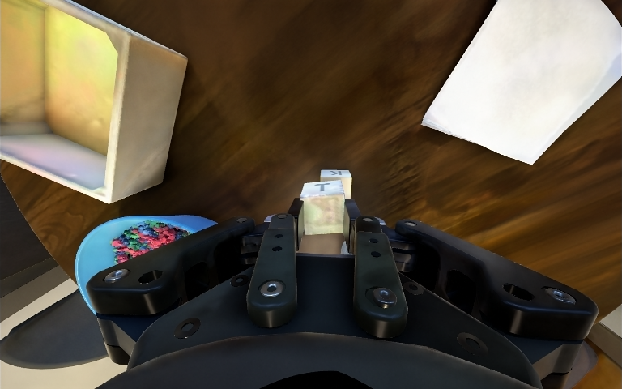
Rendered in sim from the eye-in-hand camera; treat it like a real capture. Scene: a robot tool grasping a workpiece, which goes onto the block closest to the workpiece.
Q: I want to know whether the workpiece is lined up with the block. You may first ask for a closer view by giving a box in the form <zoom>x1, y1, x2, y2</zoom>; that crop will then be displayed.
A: <zoom>280, 150, 380, 250</zoom>
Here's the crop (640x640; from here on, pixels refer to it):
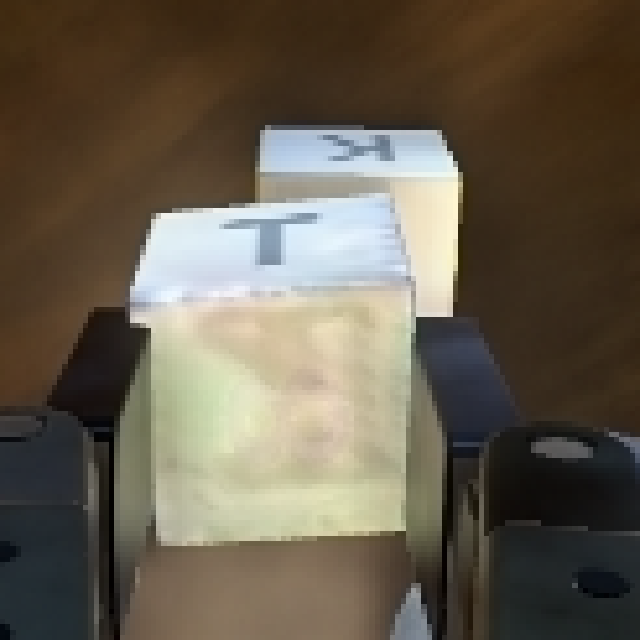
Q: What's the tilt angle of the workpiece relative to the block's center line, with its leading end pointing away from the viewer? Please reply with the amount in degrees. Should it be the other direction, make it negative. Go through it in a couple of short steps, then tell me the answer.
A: Leading end at [280, 313]
30 mm back along its center line: [281, 412]
If it were straight, that would be at [279, 412]
The difference has a component of 0.6 px away from the viewer
At about 8.54 px/mm, that's 0.6 / 8.54 = 0.1 mm
Its rear end leans asin(0.1 / 30) = 0° that way
So: 0
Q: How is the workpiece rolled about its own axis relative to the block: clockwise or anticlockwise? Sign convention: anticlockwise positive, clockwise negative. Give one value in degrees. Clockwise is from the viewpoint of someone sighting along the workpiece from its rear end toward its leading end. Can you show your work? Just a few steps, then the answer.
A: Across its leading end, its midline runs from [164, 322] to [398, 303]
Matched to the block, that would run from [163, 310] to [398, 315]
So it's rolled about 6° anticlockwise
So: 6
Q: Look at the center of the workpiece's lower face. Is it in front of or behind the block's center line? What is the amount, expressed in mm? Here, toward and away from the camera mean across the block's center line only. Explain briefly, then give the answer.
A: Leading end at [280, 313], block at [355, 269]
Gap along the axis ≈ 27.1 mm
Pushed straight on, it lands at [281, 247]
Its miss has a component of 27.0 px toward the viewer
Scale that way ≈ 6.48 px/mm
Offset = 27.0 / 6.48 = 4.2 mm
So: In front, 4.2 mm
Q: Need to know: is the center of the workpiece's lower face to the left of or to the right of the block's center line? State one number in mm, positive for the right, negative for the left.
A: -10.5
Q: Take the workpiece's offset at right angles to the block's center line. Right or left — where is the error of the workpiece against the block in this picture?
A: Left
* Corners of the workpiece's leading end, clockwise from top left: [150, 212], [391, 190], [405, 410], [177, 427]
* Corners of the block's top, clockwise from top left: [255, 170], [463, 173], [450, 365], [252, 360]
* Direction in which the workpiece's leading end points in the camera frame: [0.06, -0.34, 0.94]
